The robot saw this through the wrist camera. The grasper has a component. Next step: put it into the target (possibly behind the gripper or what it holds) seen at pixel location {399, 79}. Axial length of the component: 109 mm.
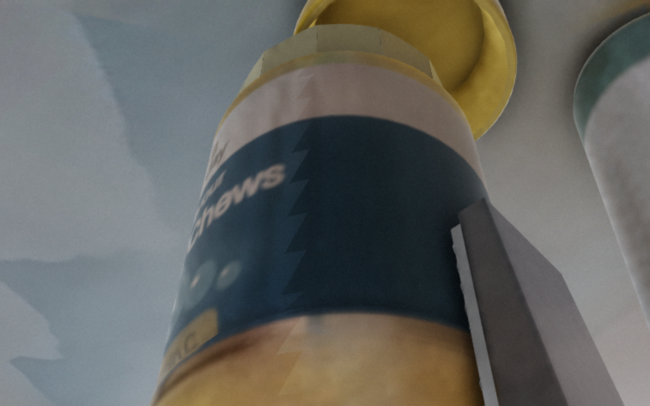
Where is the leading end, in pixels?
(341, 118)

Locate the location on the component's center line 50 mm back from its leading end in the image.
(344, 256)

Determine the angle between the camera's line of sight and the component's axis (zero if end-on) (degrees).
34 deg

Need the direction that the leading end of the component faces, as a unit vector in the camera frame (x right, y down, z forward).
[0.01, -0.66, 0.75]

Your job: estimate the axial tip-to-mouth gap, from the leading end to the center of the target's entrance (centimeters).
1.28 cm

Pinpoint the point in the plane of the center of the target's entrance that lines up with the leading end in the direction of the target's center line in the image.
(343, 90)

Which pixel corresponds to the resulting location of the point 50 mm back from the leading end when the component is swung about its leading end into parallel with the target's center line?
(332, 259)

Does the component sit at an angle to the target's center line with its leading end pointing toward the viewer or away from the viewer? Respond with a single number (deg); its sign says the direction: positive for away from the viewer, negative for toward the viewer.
1

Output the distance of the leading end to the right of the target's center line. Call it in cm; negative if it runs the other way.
-1.49

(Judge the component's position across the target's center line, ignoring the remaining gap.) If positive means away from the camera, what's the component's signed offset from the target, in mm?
+3.7 mm

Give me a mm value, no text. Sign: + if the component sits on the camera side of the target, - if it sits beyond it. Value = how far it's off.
-3.7

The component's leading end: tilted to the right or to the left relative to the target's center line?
left

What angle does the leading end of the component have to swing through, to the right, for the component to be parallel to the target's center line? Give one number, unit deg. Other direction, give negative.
3
